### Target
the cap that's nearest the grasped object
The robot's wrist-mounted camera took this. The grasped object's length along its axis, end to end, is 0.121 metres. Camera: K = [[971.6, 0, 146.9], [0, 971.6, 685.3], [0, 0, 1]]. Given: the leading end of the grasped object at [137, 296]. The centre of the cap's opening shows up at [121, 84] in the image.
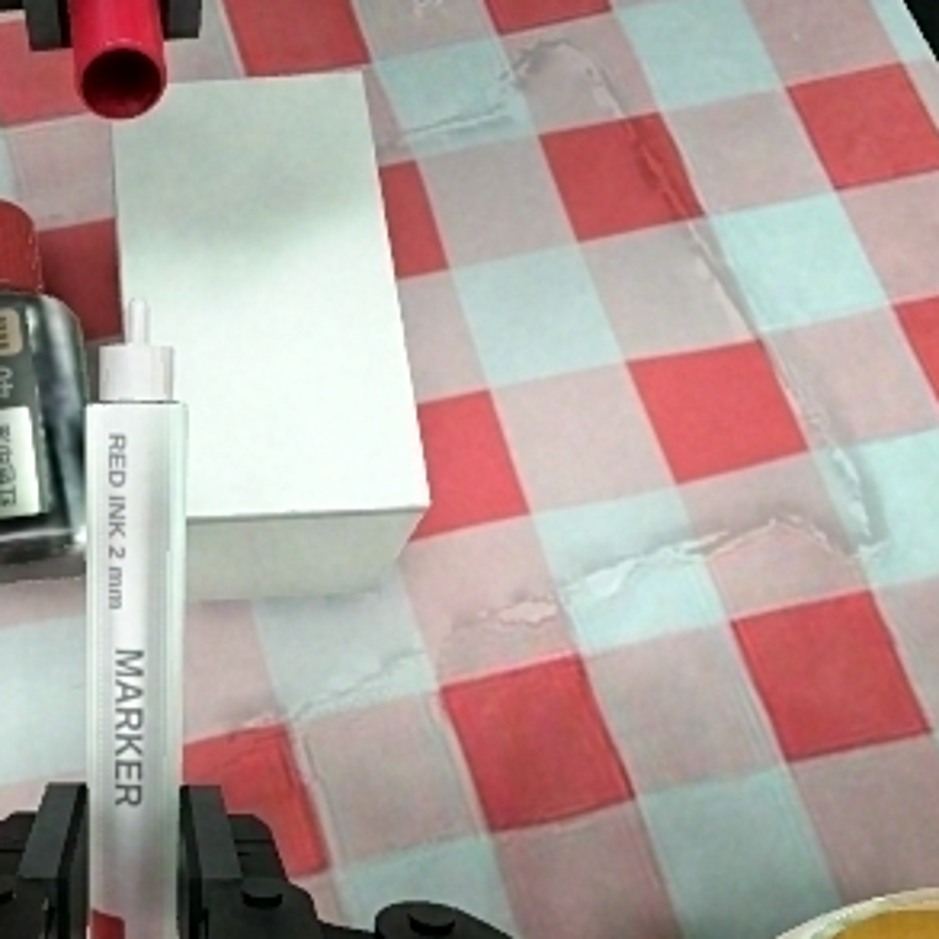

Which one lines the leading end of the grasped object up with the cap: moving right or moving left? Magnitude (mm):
0 mm

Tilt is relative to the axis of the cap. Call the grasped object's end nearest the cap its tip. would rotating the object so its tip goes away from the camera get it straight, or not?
yes

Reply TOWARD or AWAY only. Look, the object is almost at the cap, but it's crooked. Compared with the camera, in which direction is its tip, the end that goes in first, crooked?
TOWARD

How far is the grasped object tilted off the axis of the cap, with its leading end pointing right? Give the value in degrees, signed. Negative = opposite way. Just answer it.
+6

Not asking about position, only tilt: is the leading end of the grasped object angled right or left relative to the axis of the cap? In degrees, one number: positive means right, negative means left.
+6

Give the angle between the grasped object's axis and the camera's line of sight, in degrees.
82

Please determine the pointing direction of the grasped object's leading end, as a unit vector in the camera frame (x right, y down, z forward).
[0.01, -0.97, -0.23]

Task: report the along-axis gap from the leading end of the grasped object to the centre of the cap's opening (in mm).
37

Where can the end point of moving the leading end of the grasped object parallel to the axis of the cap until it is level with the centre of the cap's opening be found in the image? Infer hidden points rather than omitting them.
[118, 84]

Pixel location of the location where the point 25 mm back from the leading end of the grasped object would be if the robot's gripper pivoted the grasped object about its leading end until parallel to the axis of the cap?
[152, 458]
